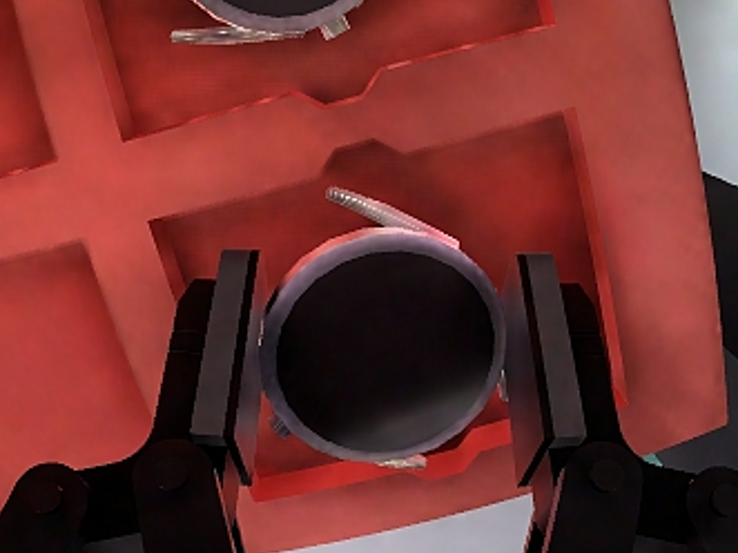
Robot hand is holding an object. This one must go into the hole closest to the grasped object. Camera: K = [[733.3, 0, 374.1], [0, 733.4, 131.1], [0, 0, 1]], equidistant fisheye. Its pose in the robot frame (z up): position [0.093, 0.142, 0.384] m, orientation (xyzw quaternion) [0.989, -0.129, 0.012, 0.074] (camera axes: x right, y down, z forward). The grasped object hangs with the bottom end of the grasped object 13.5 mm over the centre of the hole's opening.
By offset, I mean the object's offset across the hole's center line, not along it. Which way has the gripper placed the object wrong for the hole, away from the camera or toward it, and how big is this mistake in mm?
Toward the camera, 5.1 mm.
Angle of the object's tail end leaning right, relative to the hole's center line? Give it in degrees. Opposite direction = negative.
8
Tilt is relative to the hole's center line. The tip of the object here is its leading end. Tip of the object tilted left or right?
Left
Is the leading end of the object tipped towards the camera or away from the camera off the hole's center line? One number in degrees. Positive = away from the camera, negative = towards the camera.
0
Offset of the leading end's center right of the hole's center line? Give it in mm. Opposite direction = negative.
-5.6
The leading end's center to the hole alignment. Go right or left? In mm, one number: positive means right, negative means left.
5.6
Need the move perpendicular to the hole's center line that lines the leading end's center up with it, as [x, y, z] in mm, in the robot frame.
[5.0, -5.7, 0.0]
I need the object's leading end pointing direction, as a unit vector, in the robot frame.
[-0.14, 0.01, -0.99]
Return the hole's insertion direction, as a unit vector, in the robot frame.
[0.00, 0.00, -1.00]
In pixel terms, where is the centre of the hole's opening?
(404,327)
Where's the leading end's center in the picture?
(377,335)
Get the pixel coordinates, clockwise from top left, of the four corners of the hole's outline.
(139,200), (572,85), (631,420), (258,516)
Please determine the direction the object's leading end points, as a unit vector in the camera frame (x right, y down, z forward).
[-0.18, -0.12, 0.98]
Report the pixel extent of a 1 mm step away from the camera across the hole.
4.3
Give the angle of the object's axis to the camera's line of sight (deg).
25
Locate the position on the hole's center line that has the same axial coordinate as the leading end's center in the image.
(409,354)
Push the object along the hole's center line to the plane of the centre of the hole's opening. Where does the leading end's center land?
(374,309)
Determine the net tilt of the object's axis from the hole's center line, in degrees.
8
